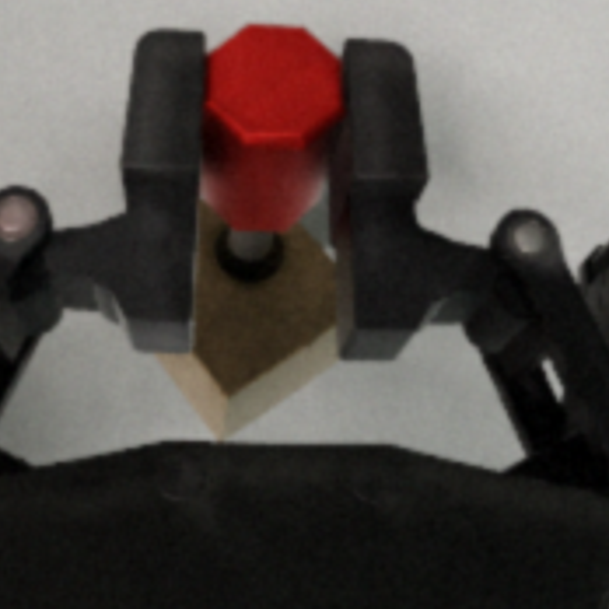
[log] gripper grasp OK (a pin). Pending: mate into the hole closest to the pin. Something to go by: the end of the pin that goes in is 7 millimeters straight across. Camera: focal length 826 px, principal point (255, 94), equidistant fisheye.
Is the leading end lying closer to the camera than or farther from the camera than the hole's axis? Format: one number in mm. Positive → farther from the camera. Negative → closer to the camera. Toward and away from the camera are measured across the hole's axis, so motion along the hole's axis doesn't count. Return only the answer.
+0.1
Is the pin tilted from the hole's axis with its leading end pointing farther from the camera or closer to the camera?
Farther
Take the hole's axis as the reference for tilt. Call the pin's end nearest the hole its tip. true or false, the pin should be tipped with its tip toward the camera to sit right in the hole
true
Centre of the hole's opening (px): (249, 250)
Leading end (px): (249, 244)
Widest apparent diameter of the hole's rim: 71 px
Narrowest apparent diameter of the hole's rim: 62 px
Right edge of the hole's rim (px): (284, 256)
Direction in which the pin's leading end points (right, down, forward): [-0.06, 0.49, 0.87]
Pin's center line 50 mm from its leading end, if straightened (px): (280, 43)
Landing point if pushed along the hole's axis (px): (248, 250)
